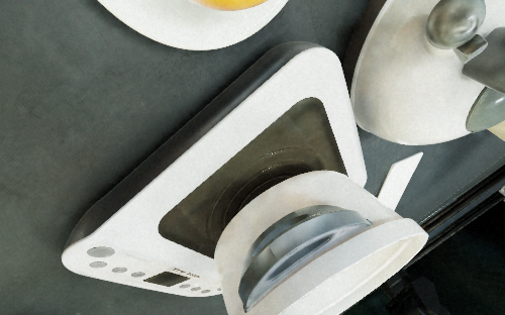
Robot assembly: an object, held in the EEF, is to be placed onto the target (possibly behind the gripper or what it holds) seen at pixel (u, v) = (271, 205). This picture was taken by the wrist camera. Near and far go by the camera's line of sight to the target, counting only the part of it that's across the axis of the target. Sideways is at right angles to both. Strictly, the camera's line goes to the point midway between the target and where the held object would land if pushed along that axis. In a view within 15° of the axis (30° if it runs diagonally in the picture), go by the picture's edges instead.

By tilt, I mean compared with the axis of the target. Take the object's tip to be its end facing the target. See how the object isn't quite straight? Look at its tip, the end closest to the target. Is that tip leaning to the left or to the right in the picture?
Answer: Right
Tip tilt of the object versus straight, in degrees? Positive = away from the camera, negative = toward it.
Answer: -3°
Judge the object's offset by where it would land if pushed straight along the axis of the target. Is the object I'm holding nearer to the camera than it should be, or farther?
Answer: It's farther than it should be.
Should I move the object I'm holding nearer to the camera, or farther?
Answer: I should move it nearer.
